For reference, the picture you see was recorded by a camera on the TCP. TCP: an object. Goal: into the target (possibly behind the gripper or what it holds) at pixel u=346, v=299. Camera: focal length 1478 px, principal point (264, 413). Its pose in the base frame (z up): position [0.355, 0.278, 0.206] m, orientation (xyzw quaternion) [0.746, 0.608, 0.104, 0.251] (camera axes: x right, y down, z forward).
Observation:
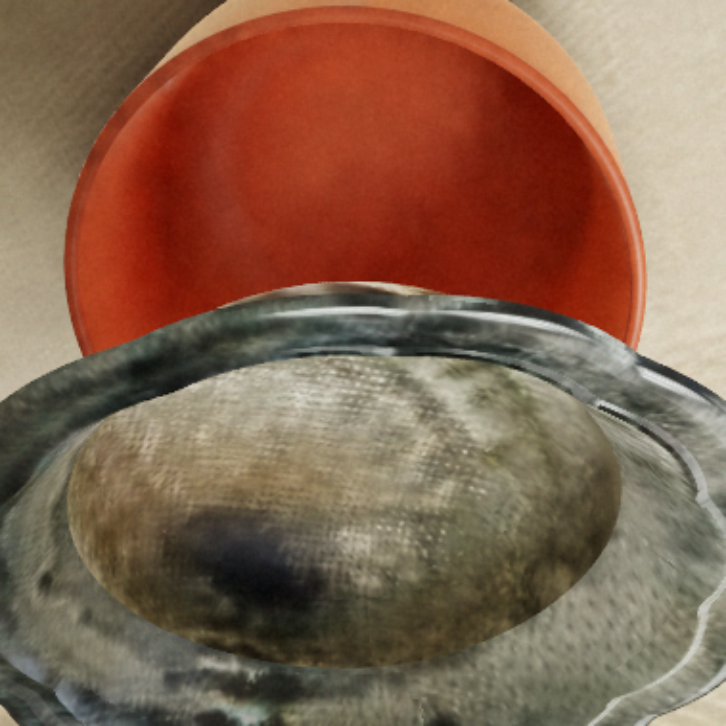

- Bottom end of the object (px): (340, 405)
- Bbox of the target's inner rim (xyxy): [77, 24, 631, 528]
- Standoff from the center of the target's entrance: 20.1 mm
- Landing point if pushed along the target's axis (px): (356, 328)

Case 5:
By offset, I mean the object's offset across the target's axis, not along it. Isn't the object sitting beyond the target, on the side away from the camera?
Yes

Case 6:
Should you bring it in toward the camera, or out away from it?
In toward the camera

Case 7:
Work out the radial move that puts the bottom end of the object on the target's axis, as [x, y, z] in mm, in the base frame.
[-4.3, -0.4, 0.0]

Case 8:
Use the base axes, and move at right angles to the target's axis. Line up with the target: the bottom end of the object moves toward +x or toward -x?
-x

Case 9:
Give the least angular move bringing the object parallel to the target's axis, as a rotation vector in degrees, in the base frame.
[4, -19, 0]

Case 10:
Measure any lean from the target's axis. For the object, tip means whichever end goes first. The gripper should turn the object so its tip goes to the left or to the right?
So the tip goes to the right.

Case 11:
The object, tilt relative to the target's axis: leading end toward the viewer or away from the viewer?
Toward

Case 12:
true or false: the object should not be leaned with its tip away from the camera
false

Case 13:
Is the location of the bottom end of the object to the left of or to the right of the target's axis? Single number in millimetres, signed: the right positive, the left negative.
+2.1

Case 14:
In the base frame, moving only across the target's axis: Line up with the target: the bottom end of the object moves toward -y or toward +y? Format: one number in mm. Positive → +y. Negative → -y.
-0.4
